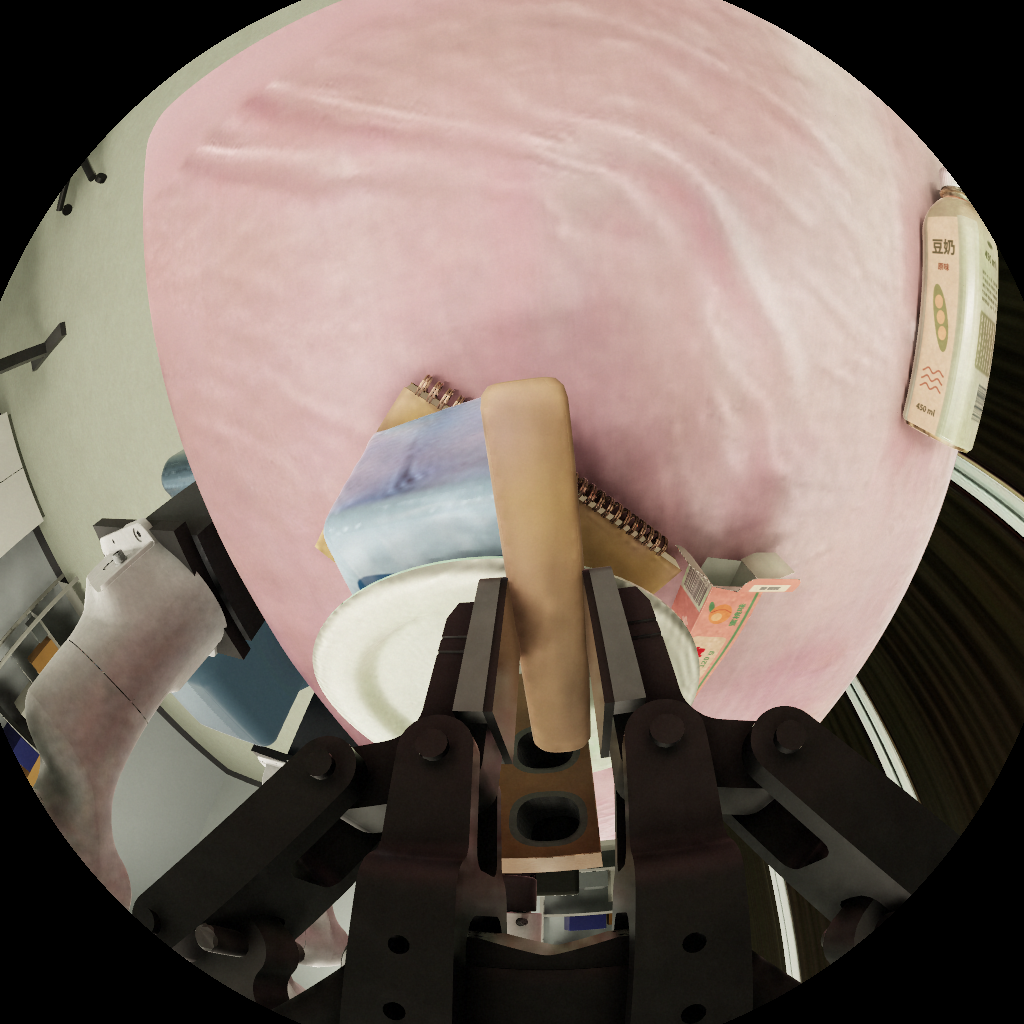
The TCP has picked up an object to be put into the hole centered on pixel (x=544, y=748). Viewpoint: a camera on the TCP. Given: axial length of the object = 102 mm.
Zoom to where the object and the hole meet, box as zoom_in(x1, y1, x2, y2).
zoom_in(420, 590, 740, 910)
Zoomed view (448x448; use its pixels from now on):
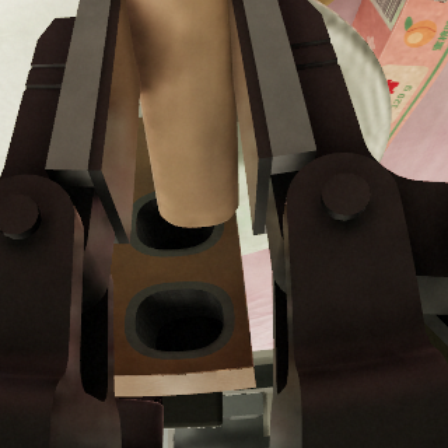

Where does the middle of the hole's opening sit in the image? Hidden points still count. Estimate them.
(174, 221)

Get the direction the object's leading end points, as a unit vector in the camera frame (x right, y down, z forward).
[0.13, 0.95, 0.29]

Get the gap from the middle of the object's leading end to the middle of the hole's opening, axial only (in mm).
25.6 mm

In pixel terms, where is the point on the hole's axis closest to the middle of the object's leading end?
(159, 178)

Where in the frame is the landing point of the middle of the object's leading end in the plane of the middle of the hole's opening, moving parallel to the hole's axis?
(209, 246)

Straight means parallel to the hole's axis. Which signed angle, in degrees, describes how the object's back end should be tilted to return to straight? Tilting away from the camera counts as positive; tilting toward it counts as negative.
-11°

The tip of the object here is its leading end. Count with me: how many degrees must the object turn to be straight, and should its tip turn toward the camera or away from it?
11 degrees, away from the camera.

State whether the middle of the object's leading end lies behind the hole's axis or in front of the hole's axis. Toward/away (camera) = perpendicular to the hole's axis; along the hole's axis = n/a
In front

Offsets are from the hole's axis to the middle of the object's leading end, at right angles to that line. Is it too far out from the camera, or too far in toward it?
Too far in toward the camera, 10.5 mm.

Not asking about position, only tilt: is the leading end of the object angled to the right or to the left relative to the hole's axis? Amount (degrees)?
Left, 6°

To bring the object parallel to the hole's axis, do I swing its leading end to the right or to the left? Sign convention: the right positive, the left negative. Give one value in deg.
6

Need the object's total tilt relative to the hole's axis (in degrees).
12°
